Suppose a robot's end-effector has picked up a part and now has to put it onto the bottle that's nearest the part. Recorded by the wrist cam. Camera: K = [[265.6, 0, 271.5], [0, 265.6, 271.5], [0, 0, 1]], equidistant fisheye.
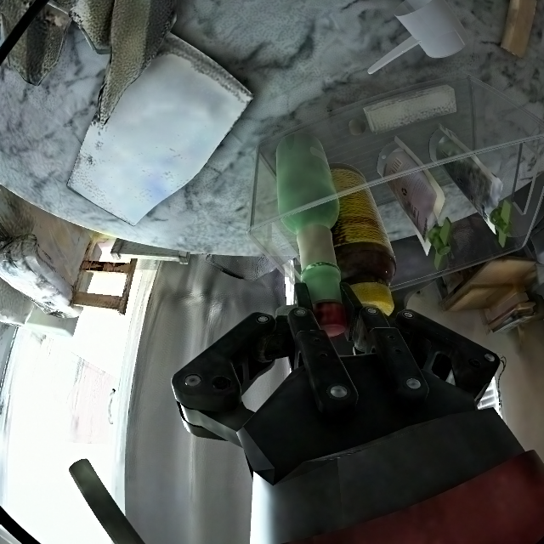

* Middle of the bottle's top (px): (324, 307)
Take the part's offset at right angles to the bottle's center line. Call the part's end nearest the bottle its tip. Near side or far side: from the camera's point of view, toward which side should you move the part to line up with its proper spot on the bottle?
Far side
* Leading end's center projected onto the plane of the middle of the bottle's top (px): (324, 306)
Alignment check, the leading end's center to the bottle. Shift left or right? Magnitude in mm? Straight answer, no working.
0 mm
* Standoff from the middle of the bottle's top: 3 mm
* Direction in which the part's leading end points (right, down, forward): [-0.02, -0.83, 0.56]
